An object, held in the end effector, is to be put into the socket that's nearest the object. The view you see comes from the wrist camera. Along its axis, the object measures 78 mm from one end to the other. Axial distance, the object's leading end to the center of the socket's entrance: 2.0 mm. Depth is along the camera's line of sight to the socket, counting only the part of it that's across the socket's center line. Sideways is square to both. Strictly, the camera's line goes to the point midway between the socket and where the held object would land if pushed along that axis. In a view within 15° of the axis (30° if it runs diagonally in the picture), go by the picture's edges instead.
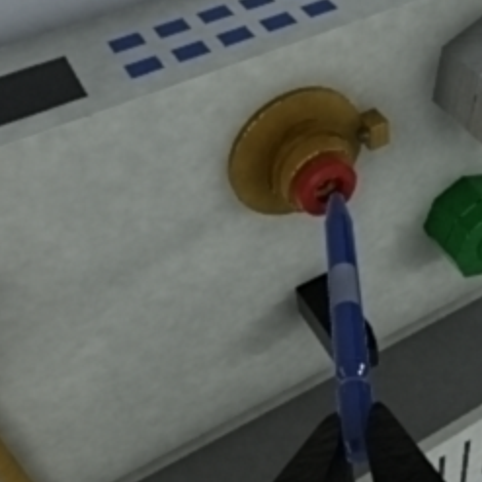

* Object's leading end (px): (336, 196)
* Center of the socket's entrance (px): (331, 193)
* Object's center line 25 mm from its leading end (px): (342, 263)
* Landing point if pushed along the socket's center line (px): (332, 191)
